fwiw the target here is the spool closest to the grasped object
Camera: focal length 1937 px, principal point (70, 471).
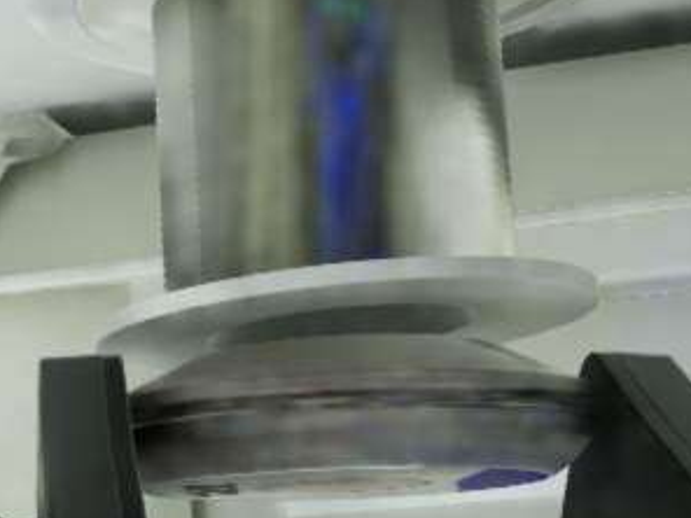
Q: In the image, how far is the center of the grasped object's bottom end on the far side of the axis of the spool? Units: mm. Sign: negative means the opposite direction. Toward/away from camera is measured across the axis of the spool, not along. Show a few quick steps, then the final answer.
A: Leading end at (342, 357), spool at (339, 332)
Gap along the axis ≈ 1.7 mm
Pushed straight on, it lands at (341, 338)
Its miss has a component of 5.6 px away from the camera
Scale that way ≈ 1.85 px/mm
Offset = 5.6 / 1.85 = 3.0 mm
=> +3.0
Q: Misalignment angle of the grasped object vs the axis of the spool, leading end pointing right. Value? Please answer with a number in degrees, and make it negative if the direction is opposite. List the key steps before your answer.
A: Leading end at (342, 357)
10 mm back along its center line: (347, 471)
If it were straight, that would be at (350, 470)
The difference has a component of 3.7 px left
At about 11.55 px/mm, that's 3.7 / 11.55 = 0.3 mm
Its back end leans asin(0.3 / 10) = 2° that way, so its leading end points right
=> +2
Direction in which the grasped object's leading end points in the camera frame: [-0.03, -1.00, 0.09]
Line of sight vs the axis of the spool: 81°
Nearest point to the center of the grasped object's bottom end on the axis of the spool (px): (341, 352)
